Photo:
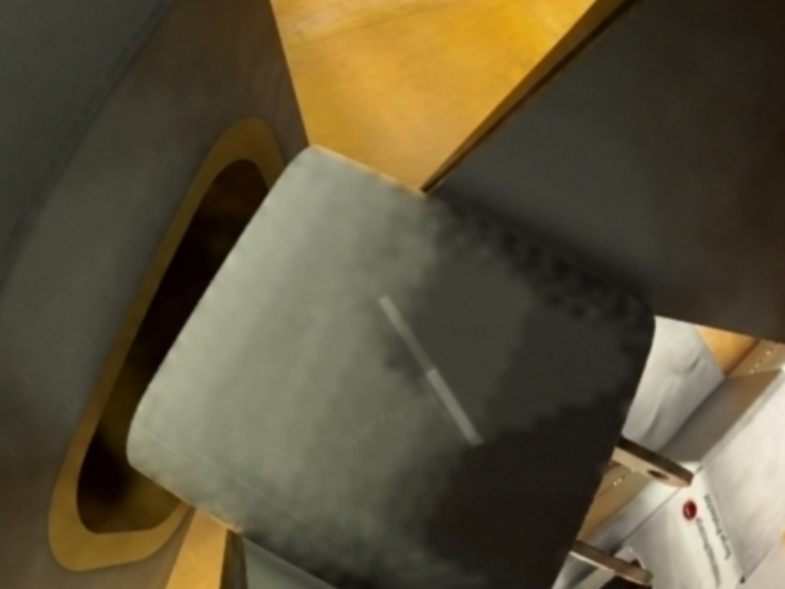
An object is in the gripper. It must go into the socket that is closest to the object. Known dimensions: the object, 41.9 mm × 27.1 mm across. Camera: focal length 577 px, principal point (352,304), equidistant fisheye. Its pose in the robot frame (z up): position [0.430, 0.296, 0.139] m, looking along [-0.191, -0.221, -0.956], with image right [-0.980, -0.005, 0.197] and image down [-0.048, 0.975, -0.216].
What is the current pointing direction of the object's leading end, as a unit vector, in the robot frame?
[0.86, -0.46, -0.23]

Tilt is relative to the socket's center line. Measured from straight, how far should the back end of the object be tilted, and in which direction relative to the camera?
3°, toward the camera

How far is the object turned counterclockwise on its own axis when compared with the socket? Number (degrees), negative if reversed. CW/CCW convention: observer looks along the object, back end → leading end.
-1

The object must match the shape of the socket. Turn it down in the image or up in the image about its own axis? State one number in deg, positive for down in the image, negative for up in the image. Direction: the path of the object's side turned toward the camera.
1

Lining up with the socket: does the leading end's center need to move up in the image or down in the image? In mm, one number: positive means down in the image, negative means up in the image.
7

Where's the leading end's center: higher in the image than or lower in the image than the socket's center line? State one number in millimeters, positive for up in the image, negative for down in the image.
7

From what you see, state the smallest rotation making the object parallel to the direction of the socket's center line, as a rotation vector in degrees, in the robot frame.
[3, 3, 7]

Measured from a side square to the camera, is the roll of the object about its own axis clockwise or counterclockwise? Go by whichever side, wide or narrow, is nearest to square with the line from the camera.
clockwise

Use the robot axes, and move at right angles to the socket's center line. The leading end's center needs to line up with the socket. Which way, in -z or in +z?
-z

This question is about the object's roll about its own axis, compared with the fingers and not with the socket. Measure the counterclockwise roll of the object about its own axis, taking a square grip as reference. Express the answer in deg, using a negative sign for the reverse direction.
-3

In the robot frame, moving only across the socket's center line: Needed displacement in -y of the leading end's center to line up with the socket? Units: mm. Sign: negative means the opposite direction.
-6
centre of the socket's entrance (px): (196,358)
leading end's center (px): (241,316)
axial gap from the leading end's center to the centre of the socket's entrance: 4 mm
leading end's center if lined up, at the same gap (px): (223,368)
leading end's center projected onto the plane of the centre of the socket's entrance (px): (214,306)
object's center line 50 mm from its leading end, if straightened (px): (647,455)
